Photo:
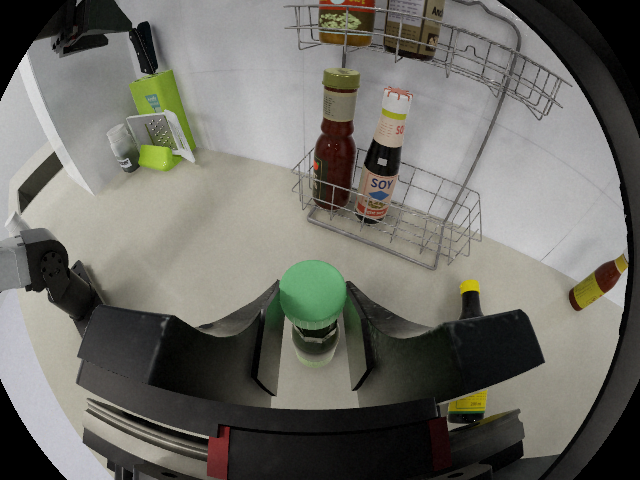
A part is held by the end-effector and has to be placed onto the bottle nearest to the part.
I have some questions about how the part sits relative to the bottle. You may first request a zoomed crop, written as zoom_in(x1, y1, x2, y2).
zoom_in(270, 270, 370, 370)
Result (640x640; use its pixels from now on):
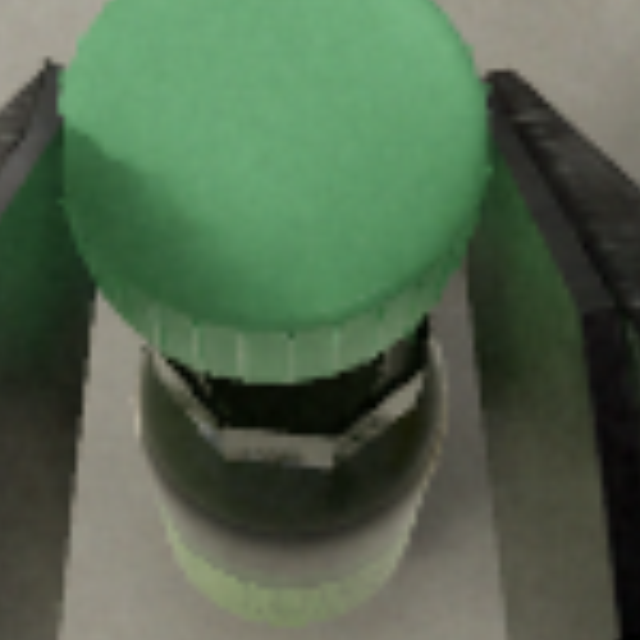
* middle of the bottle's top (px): (293, 301)
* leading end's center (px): (271, 193)
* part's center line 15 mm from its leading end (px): (272, 129)
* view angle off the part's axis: 21°
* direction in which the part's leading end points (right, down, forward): [-0.03, 0.58, 0.82]
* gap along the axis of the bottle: 25.5 mm
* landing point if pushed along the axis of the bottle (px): (272, 283)
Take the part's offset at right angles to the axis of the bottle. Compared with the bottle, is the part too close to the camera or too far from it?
Too far
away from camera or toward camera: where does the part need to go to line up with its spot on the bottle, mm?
toward camera, 2.0 mm
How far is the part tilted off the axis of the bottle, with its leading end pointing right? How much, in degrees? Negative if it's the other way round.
-1
